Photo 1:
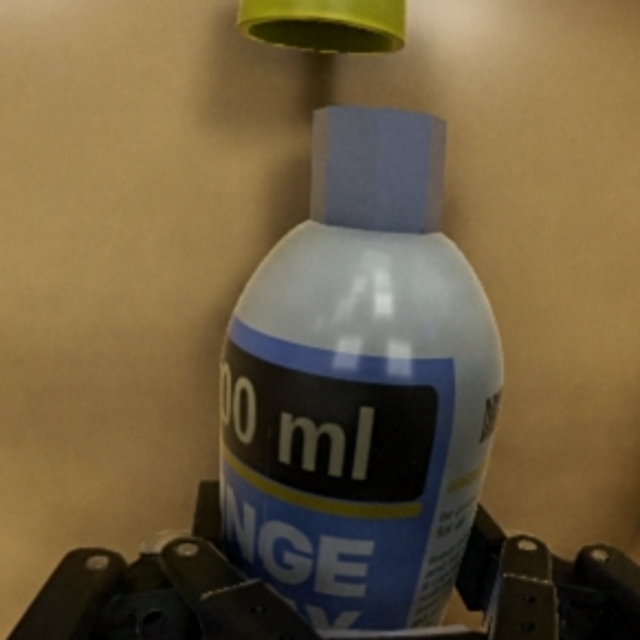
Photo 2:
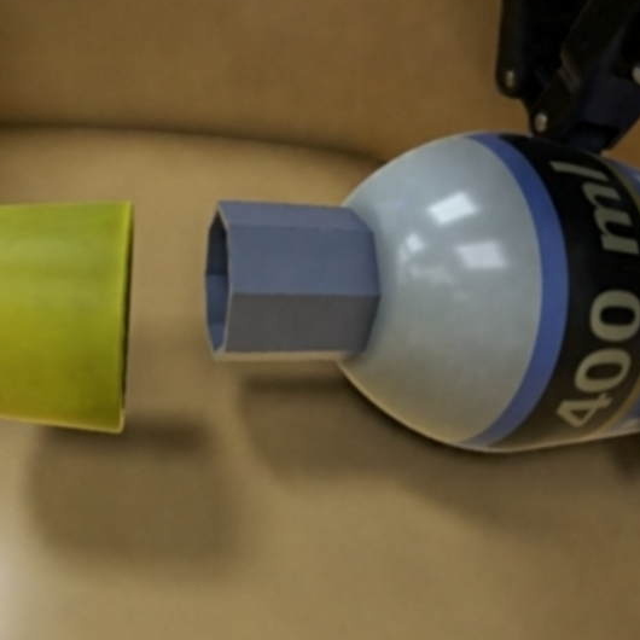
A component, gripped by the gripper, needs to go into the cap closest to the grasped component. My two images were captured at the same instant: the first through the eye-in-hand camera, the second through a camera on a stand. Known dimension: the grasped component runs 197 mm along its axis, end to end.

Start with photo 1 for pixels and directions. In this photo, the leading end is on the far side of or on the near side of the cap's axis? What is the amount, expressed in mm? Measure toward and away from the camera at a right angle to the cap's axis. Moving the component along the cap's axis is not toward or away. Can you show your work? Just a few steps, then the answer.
Photo 1: leading end at (380,114), cap at (321,37)
Photo 2: leading end at (215,282), cap at (127,317)
Let g be the gap along the axis, d the offset away from photo 1's camera, and s the offset to the right in photo 1
s ≈ 13.5 mm
In photo 1 it looks 15.2 mm out along the axis: 0.98 g + 0.21 d - 0.01 s = 15.2
In photo 2 it looks -6.8 mm across the axis (down is positive): 0.63 d - 0.77 s = -6.8
Solving: g = 14.4 mm, d = 5.7 mm
=> 5.7 mm to the far side
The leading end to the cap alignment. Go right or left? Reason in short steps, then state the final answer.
Leading end at (380,114), cap at (321,37)
Gap along the axis ≈ 14.5 mm
Pushed straight in, it lands at (386,50)
Its miss has a component of 66.2 px right
Scale that way ≈ 4.92 px/mm
Offset = 66.2 / 4.92 = 13.5 mm
=> Left
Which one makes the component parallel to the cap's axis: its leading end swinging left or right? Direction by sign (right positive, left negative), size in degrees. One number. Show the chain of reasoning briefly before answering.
Leading end at (380,114)
50 mm back along its center line: (365,336)
If it were straight, that would be at (352,334)
The difference has a component of 13.4 px right
At about 4.35 px/mm, that's 13.4 / 4.35 = 3.1 mm
Its back end leans asin(3.1 / 50) = 4° that way, so its leading end points left
=> 4
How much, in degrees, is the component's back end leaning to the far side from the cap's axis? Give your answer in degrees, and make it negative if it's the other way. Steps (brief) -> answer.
If it were straight, the component would be seen about 85° from end-on
It's seen about 84° from end-on
Its back end leans 85 - 84 = 1° to the near side, so its leading end points to the far side
=> -1
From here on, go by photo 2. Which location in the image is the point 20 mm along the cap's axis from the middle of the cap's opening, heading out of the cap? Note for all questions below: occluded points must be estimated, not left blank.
(260,324)
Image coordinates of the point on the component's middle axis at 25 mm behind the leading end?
(349,285)
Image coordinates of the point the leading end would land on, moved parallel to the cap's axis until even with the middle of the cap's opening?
(131,277)
